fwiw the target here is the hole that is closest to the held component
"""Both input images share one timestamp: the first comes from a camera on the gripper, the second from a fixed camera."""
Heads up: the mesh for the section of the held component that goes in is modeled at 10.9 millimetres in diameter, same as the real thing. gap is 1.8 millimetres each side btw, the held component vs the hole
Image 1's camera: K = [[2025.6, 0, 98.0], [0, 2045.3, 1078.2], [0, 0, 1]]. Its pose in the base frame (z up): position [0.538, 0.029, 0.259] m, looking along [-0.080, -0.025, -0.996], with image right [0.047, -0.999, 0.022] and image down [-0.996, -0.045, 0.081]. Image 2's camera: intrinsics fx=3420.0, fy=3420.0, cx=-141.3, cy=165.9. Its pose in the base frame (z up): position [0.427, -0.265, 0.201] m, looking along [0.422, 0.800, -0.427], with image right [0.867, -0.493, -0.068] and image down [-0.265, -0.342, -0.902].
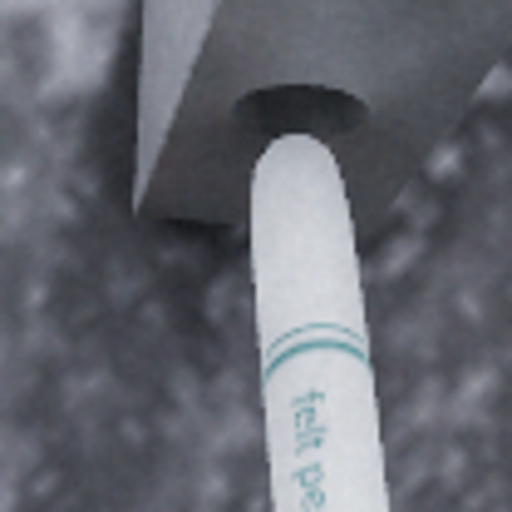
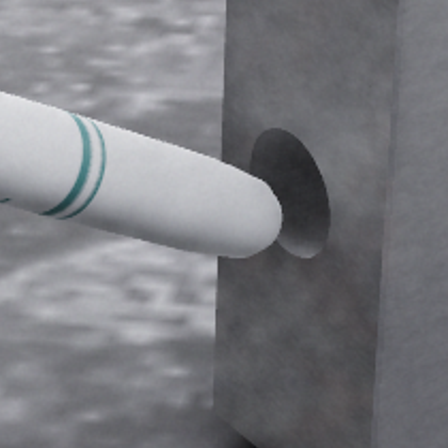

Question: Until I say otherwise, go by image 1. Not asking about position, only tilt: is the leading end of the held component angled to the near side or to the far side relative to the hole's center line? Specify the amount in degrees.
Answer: far side, 30°

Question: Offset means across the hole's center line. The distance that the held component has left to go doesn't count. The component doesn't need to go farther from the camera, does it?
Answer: No, it doesn't.

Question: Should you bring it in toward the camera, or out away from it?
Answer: In toward the camera

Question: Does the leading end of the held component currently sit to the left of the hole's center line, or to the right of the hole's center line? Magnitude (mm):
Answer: left, 0.5 mm

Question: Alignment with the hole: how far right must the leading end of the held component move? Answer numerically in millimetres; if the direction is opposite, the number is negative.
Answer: 0.5

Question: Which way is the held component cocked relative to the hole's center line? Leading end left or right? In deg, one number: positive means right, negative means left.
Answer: -7

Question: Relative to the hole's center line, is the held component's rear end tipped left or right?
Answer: right
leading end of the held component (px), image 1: (293, 154)
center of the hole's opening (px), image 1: (299, 113)
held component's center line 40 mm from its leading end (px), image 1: (324, 442)
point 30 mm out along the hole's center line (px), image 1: (284, 405)
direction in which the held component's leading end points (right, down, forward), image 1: [-0.04, -0.90, 0.43]
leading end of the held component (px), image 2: (264, 223)
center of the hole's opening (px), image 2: (289, 193)
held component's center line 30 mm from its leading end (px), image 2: (67, 165)
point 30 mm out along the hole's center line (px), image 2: (55, 270)
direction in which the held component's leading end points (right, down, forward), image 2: [0.75, 0.21, 0.63]
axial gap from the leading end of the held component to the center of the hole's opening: 3.3 mm
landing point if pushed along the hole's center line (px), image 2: (288, 215)
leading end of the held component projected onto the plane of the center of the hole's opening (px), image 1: (294, 122)

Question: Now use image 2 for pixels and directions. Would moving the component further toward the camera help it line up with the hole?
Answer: Yes

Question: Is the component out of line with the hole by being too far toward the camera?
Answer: No
